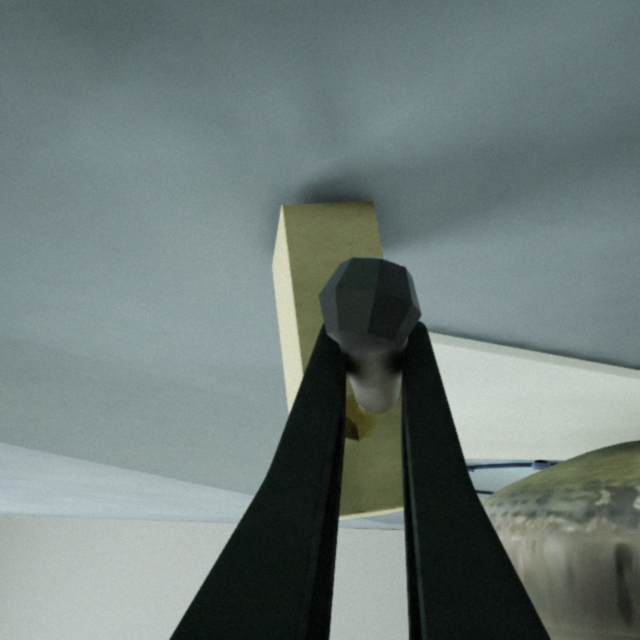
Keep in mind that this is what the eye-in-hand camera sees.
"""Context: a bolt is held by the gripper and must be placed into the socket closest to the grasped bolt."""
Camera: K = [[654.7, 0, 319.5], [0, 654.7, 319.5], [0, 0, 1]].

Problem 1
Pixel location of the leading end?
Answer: [377, 392]
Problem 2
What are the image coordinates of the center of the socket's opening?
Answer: [356, 416]
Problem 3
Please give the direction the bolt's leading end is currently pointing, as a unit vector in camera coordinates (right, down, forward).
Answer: [0.10, 0.25, 0.96]
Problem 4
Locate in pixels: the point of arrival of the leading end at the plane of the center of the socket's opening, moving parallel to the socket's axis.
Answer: [362, 407]
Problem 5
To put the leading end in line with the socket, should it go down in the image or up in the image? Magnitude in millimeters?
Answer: down, 3 mm
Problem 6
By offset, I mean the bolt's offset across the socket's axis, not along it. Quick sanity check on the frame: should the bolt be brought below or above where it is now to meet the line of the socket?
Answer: Below
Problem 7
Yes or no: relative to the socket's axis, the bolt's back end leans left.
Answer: yes
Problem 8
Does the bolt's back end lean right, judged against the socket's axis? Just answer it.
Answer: no
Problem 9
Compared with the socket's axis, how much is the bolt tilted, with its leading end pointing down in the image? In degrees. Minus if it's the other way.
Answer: -5
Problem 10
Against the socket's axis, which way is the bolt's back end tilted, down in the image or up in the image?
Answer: down
